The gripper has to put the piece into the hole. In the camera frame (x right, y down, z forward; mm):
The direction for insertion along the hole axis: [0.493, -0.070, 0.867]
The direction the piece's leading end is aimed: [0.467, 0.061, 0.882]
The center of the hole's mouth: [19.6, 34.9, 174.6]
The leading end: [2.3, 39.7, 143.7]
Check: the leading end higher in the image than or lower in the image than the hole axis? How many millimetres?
2.3 mm lower
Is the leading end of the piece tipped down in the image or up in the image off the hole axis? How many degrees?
8° down
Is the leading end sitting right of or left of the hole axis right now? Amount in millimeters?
0.3 mm right
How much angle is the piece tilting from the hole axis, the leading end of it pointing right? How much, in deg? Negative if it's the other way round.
-1
